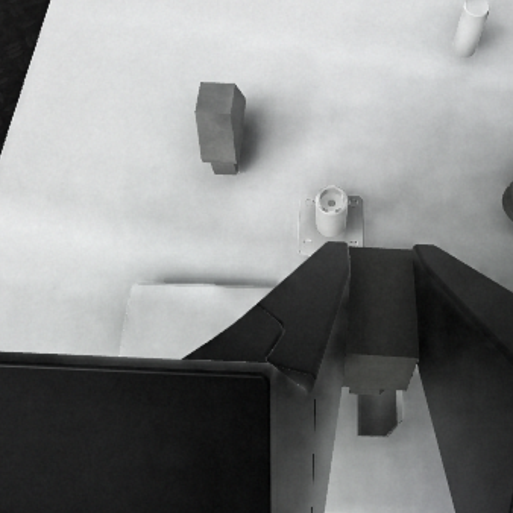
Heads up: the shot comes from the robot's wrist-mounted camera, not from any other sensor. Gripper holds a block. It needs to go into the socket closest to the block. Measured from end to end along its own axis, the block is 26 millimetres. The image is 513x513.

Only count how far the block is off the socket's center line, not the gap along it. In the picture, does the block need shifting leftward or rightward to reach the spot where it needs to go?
It needs shifting rightward.
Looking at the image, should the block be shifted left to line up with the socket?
No
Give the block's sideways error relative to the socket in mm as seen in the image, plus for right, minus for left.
-3.1 mm
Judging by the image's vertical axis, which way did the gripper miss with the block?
Up
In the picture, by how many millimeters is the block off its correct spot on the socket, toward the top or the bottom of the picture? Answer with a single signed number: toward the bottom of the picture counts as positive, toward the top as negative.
-5.5 mm
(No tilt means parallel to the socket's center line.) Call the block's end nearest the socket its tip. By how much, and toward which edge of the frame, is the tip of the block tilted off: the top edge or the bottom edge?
11° toward the bottom edge
